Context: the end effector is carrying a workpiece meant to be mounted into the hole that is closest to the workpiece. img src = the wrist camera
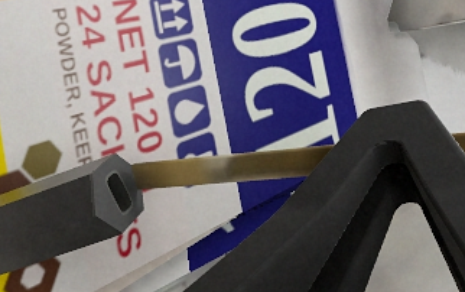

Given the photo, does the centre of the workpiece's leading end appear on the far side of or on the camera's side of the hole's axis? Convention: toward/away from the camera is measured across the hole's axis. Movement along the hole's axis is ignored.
far side

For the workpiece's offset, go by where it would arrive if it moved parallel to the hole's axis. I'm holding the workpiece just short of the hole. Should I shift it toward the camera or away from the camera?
I should shift it toward the camera.

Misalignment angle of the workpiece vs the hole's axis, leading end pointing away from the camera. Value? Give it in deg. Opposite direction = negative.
1

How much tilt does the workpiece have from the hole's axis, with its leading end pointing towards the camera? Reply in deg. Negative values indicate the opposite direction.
-1

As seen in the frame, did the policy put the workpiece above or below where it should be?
Above

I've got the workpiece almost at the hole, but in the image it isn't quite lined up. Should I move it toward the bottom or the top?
bottom

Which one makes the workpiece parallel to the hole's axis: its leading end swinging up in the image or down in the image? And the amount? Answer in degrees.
down, 12 degrees

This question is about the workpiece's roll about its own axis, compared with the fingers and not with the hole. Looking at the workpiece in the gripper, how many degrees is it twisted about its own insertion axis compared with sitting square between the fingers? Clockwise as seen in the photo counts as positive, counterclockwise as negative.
16°

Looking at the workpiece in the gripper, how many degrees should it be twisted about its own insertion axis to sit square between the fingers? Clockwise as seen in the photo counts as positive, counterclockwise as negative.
-16°

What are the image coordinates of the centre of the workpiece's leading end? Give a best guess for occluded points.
(136, 176)

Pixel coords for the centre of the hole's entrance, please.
(119, 192)

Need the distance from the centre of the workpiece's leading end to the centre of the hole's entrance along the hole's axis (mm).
2.3 mm

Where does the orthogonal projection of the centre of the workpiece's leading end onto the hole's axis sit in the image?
(127, 189)

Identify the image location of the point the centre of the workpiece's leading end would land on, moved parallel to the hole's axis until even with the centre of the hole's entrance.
(128, 179)
